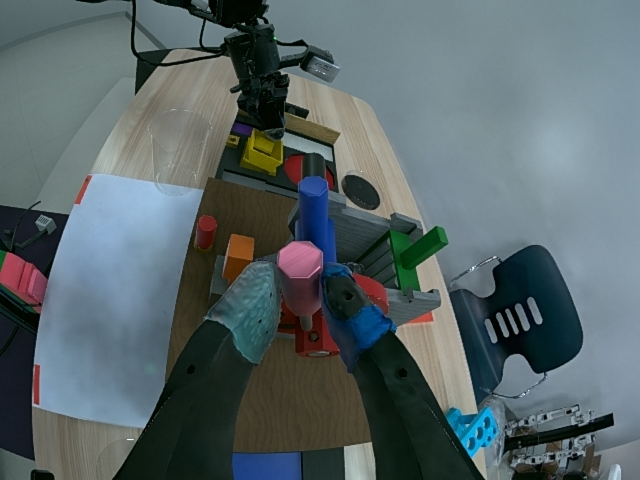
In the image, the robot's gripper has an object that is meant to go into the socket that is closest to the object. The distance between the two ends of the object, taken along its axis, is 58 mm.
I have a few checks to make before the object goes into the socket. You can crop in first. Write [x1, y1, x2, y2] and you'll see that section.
[230, 280, 330, 380]
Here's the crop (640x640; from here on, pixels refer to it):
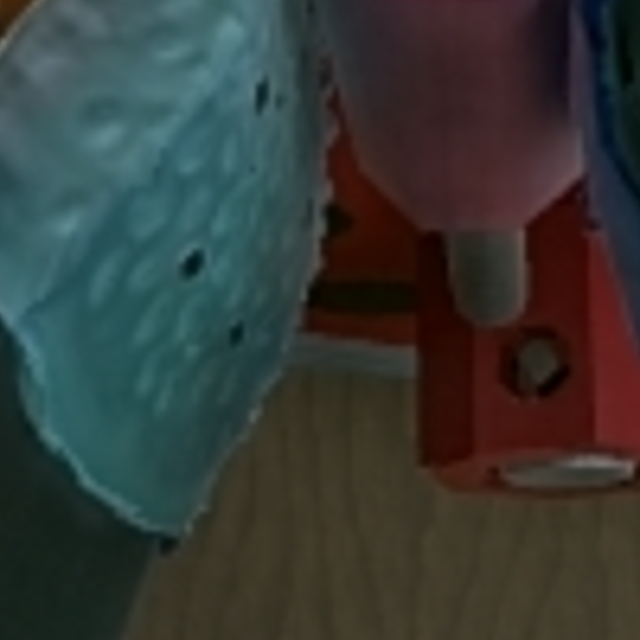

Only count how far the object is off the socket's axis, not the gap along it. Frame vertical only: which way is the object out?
Toward the top

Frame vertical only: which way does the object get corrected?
Toward the bottom

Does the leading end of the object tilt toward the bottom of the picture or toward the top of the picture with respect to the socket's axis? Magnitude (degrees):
2° down

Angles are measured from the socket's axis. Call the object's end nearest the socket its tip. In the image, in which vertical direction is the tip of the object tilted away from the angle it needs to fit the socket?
Down

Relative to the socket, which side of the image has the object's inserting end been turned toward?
Left

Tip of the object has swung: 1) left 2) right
1

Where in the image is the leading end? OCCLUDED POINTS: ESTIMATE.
[491, 301]

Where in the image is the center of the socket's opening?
[533, 362]

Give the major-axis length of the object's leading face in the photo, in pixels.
65

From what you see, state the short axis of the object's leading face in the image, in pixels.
60

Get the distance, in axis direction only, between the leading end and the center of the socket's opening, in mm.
12

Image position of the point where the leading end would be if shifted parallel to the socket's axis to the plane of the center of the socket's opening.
[531, 343]

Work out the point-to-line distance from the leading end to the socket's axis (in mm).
2
